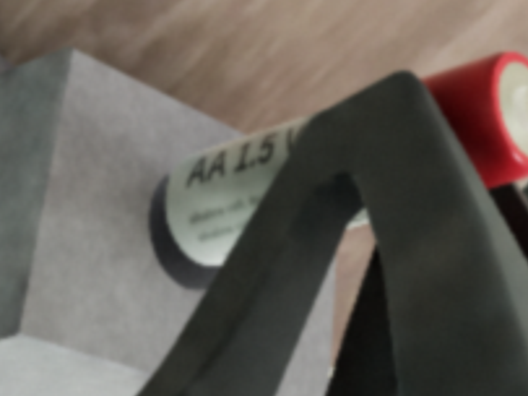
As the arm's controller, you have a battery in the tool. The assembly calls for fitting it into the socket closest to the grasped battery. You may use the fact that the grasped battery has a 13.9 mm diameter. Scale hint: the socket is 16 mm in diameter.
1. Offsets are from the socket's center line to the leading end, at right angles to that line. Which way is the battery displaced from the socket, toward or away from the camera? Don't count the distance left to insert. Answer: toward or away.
toward
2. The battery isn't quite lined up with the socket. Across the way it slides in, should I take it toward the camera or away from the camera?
away
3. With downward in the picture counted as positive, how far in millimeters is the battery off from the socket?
-1.8 mm
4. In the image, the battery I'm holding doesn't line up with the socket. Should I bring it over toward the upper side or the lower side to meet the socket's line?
lower
